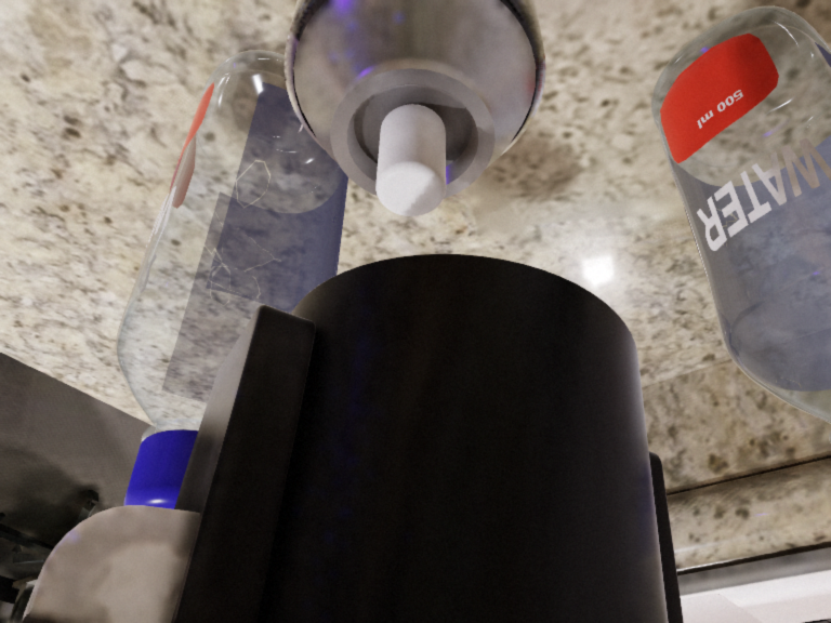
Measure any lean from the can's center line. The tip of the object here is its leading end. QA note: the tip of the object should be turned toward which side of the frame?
Left
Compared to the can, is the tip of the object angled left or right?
Right.
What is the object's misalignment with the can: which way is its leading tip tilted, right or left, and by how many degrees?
Right, 4 degrees
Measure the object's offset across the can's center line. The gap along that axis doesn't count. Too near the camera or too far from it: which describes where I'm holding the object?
Too far from it.
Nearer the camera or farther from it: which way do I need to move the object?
Nearer the camera.
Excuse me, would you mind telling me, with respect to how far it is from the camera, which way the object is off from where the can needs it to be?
Too far from the camera
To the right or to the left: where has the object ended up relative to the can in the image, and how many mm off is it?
To the right, 7.4 mm
